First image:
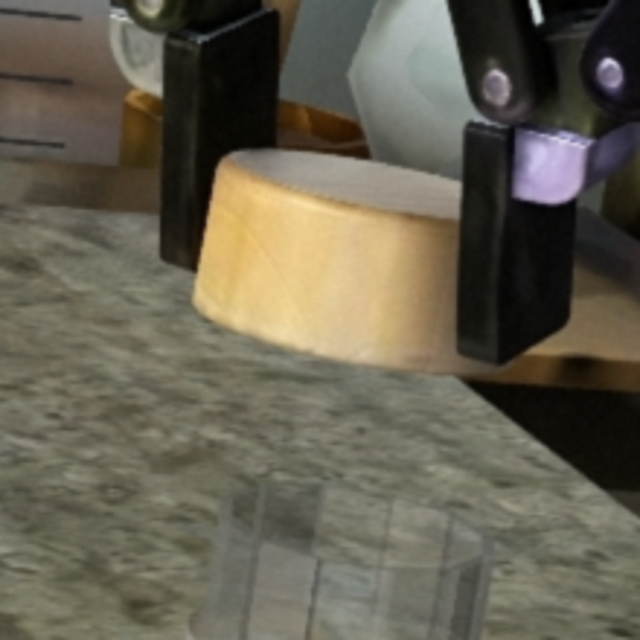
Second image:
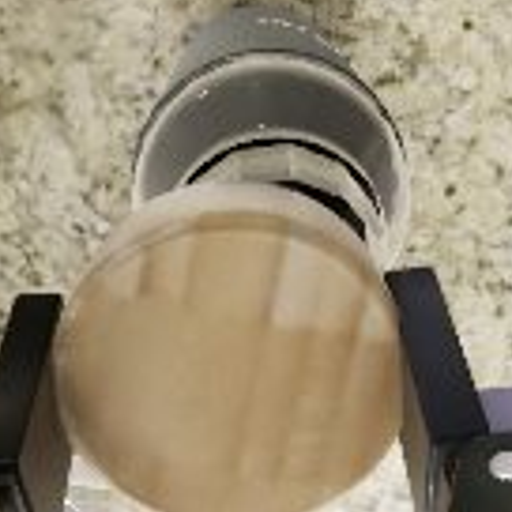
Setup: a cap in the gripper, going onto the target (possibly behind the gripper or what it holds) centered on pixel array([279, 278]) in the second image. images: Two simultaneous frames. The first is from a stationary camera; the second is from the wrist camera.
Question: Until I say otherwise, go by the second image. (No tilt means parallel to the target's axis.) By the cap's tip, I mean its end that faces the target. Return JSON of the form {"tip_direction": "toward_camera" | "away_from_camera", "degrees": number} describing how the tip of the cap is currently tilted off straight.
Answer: {"tip_direction": "away_from_camera", "degrees": 3}
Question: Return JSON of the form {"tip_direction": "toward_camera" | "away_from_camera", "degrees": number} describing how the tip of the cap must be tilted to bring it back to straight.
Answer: {"tip_direction": "toward_camera", "degrees": 3}
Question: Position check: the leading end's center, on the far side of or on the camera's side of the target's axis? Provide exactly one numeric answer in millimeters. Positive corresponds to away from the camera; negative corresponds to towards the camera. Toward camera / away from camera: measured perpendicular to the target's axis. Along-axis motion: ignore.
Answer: -2
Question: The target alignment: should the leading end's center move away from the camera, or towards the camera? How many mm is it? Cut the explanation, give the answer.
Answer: Away, 2 mm
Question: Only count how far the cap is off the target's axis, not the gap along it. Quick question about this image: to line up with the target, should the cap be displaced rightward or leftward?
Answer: It should be displaced rightward.
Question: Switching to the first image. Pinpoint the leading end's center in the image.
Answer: (353, 334)
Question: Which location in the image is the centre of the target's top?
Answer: (357, 525)
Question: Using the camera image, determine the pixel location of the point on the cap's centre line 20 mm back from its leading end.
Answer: (377, 205)
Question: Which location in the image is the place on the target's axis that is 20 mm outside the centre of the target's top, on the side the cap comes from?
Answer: (378, 399)
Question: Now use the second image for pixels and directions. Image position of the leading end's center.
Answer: (233, 328)
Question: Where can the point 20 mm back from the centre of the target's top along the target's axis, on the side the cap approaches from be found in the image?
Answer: (284, 321)
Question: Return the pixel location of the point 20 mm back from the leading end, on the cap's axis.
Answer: (230, 380)
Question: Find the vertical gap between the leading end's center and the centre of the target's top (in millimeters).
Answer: 28 mm
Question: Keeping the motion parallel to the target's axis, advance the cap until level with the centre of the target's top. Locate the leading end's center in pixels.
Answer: (235, 268)
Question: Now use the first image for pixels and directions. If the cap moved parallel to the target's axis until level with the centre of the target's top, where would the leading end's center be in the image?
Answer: (324, 507)
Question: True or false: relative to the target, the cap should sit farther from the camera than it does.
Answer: False
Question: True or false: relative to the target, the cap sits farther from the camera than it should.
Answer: True
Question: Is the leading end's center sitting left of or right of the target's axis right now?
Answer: Left
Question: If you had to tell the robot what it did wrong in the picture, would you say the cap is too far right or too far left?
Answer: I'd say it's too far left.
